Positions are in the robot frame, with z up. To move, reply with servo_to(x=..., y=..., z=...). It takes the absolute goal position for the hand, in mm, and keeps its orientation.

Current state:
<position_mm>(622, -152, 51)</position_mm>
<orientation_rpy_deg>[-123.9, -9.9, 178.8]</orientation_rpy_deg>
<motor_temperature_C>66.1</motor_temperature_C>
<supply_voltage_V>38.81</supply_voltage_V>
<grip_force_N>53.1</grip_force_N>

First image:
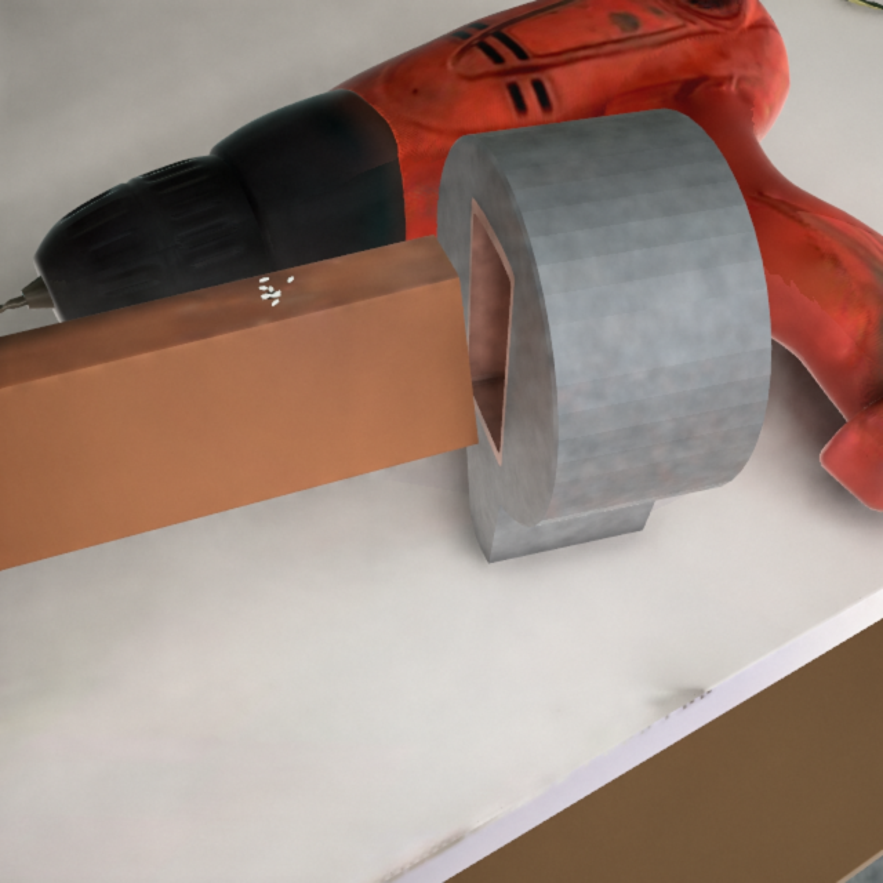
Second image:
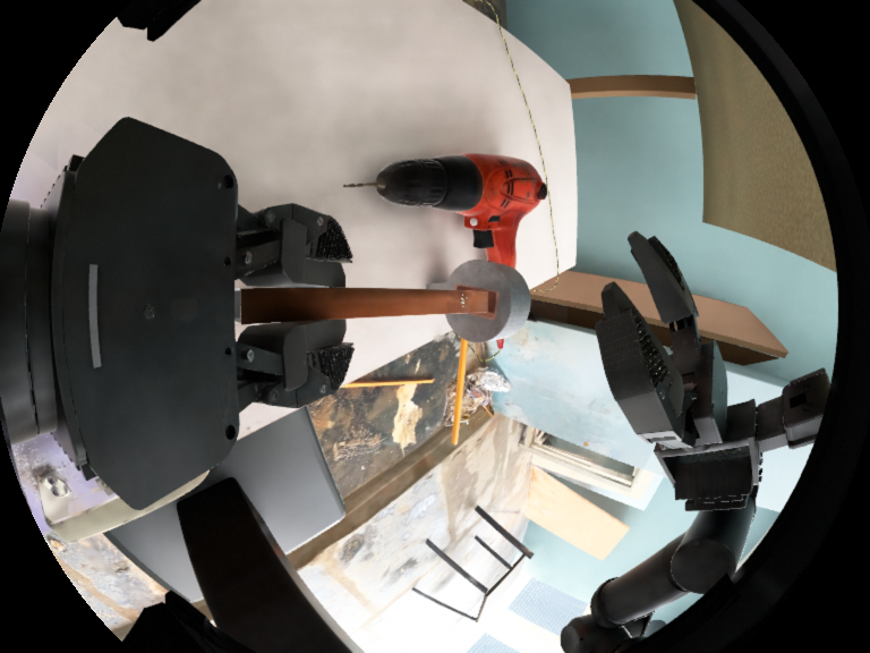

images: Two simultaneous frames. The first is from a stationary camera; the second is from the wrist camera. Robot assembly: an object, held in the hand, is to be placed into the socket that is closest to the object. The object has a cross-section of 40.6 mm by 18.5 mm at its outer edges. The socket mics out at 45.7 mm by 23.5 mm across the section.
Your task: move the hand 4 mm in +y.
servo_to(x=622, y=-148, z=51)
